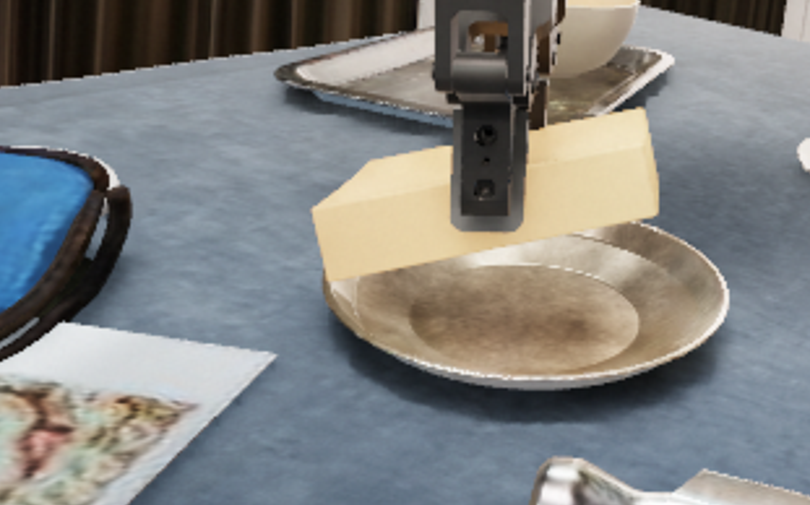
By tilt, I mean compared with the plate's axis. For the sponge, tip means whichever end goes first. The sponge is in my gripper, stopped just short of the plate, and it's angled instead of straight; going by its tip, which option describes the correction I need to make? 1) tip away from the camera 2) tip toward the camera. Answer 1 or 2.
1
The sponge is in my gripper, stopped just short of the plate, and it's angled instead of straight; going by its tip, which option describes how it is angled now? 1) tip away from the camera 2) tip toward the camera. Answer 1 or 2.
2
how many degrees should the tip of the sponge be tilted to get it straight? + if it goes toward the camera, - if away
-7°
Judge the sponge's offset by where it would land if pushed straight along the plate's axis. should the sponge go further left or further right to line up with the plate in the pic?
further right
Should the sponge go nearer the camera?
No
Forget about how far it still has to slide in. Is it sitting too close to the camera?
Yes
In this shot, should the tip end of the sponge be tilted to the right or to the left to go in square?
It should be tilted to the left.
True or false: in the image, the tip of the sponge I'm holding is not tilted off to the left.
True
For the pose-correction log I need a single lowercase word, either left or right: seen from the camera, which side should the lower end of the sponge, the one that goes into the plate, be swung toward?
left
